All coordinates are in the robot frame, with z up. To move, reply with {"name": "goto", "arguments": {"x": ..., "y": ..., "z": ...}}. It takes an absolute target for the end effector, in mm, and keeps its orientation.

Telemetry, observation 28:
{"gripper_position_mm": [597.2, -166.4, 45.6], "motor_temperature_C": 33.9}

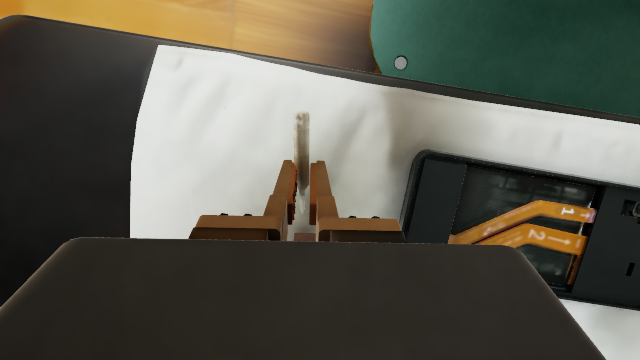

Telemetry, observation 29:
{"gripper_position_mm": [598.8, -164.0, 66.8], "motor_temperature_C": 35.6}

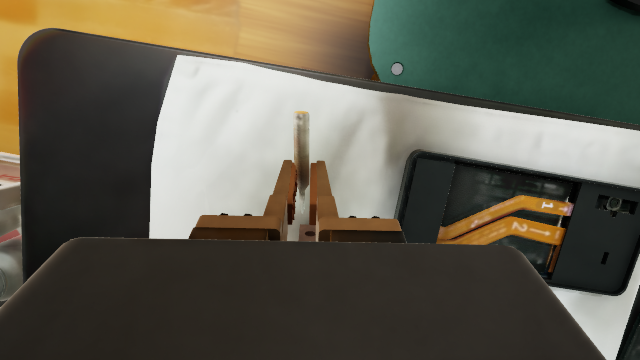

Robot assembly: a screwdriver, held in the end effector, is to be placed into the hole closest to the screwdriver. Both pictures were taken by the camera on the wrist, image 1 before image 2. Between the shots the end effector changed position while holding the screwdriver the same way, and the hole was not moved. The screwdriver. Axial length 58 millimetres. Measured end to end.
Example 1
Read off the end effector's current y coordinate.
-164.0
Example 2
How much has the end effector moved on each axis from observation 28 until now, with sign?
[1.6, 2.4, 21.2]
